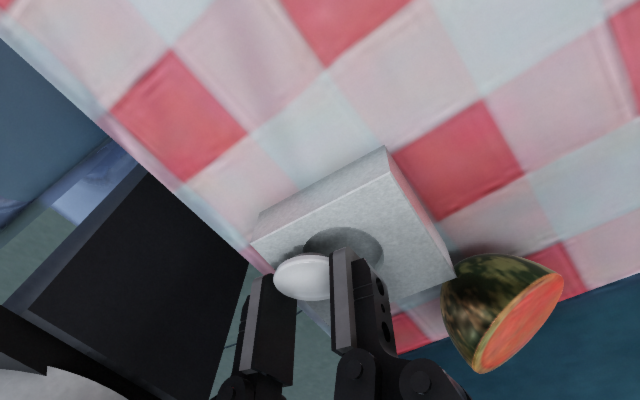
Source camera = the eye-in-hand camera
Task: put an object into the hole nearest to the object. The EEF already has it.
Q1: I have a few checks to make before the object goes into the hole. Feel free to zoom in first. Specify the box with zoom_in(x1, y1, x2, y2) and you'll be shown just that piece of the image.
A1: zoom_in(210, 140, 450, 380)
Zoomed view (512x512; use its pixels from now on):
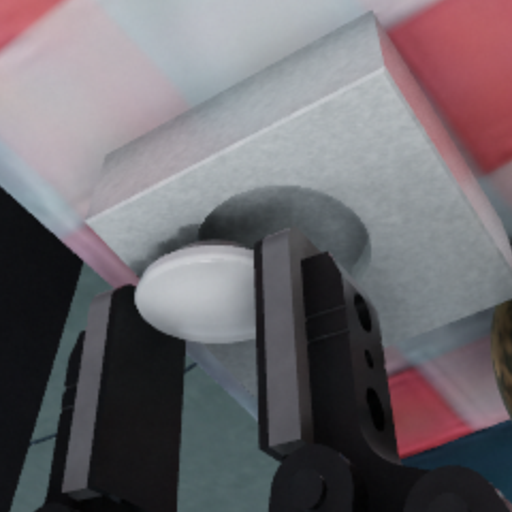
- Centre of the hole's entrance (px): (282, 255)
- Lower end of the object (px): (216, 269)
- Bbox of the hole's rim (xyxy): [195, 185, 371, 316]
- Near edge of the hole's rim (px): (287, 185)
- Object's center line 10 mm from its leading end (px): (216, 316)
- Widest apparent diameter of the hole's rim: 176 px
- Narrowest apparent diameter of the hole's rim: 131 px
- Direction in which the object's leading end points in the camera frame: [0.00, -0.73, 0.68]
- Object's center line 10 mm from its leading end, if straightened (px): (213, 308)
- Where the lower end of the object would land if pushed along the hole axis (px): (217, 259)
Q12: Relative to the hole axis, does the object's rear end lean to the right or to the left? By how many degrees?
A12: 3° right
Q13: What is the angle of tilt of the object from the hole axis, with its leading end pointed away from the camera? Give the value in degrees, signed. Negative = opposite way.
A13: -14
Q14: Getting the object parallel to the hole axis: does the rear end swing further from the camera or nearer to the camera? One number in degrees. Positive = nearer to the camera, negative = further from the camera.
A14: 14
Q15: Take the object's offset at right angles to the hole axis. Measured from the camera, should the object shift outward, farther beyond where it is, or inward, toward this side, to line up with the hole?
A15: Inward
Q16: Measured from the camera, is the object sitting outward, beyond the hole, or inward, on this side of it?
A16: Outward
